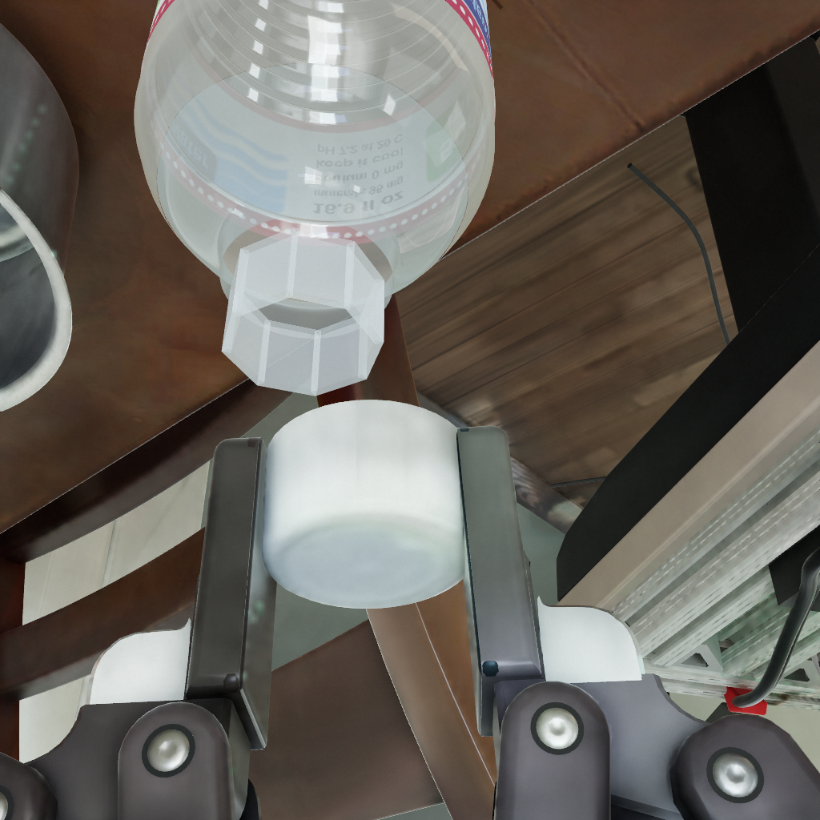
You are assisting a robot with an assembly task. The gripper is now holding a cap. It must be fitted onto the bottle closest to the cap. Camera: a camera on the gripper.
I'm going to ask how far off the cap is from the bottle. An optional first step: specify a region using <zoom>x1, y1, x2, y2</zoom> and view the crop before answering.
<zoom>120, 240, 560, 680</zoom>
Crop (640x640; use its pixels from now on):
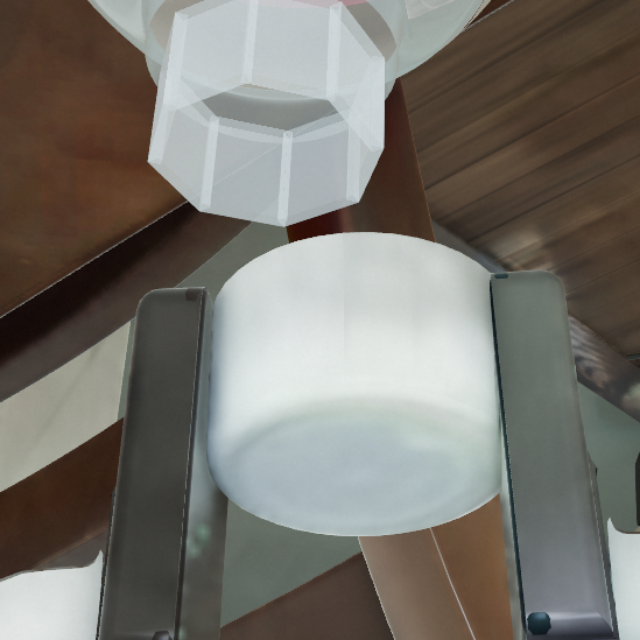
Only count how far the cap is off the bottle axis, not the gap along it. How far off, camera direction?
4.3 mm too far from the camera.
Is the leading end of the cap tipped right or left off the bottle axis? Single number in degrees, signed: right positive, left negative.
-1.5
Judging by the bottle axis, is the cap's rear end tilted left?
no
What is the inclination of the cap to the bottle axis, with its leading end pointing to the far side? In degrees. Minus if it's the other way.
1.2
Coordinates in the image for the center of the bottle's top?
(264, 155)
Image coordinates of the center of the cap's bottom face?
(362, 322)
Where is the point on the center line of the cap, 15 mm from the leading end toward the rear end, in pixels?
(363, 455)
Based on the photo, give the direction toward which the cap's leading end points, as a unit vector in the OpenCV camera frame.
[-0.03, -0.79, 0.61]
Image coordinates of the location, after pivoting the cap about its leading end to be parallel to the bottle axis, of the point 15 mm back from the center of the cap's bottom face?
(359, 456)
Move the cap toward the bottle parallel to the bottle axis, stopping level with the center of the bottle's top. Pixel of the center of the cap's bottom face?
(365, 186)
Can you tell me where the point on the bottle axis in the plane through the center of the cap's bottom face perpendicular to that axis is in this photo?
(253, 293)
